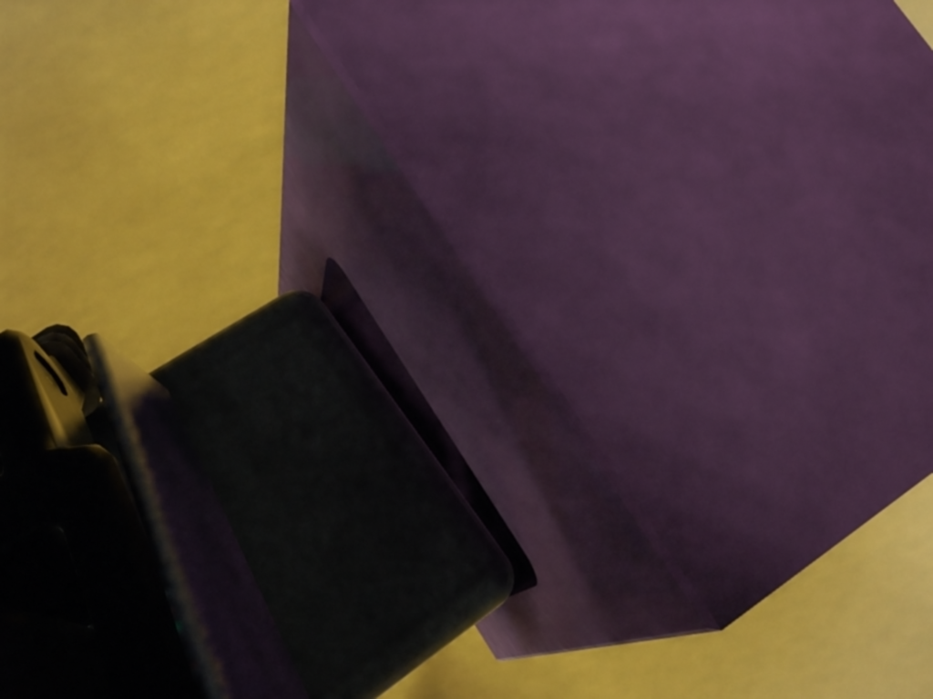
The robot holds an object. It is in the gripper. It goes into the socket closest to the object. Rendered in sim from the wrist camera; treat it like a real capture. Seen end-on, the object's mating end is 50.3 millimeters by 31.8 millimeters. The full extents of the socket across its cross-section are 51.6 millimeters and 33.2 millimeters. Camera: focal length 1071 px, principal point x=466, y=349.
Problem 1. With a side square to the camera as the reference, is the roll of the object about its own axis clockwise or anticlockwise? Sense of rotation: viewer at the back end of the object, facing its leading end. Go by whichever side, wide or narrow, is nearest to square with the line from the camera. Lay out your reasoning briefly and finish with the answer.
Across its leading end, its midline runs from x=313, y=315 to x=505, y=587
Square to the camera, that would run from x=314, y=309 to x=501, y=587
So it's rolled about 7° anticlockwise
Final answer: anticlockwise
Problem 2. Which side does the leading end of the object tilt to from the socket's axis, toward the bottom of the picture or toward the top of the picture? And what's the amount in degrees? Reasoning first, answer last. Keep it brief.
Leading end at x=407, y=447
20 mm back along its center line: x=287, y=528
If it were straight, that would be at x=284, y=521
The difference has a component of 7.3 px toward the bottom of the picture
At about 7.32 px/mm, that's 7.3 / 7.32 = 1.0 mm
Its back end leans asin(1.0 / 20) = 3° that way, so its leading end points toward the top of the picture
Final answer: 3° up
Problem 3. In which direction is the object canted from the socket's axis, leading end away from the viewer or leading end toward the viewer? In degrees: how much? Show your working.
If it were straight, the object would be seen about 77° from end-on
It's seen about 79° from end-on
Its back end leans 79 - 77 = 2° away from the viewer, so its leading end points toward the viewer
Final answer: 2° toward
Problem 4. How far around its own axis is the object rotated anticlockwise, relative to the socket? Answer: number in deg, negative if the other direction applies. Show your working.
Across its leading end, its midline runs from x=313, y=315 to x=505, y=587
Matched to the socket, that would run from x=313, y=314 to x=505, y=587
So it's rolled about 1° anticlockwise
Final answer: 1
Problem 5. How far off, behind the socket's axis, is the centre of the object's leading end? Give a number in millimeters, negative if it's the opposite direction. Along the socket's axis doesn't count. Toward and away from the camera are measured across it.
0.2
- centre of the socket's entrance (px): x=415, y=438
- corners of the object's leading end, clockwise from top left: x=314, y=278, x=526, y=577, x=487, y=595, x=312, y=345
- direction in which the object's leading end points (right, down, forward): [0.80, -0.53, 0.29]
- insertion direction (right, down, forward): [0.82, -0.48, 0.31]
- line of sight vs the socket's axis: 77°
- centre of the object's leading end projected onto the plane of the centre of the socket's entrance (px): x=417, y=441
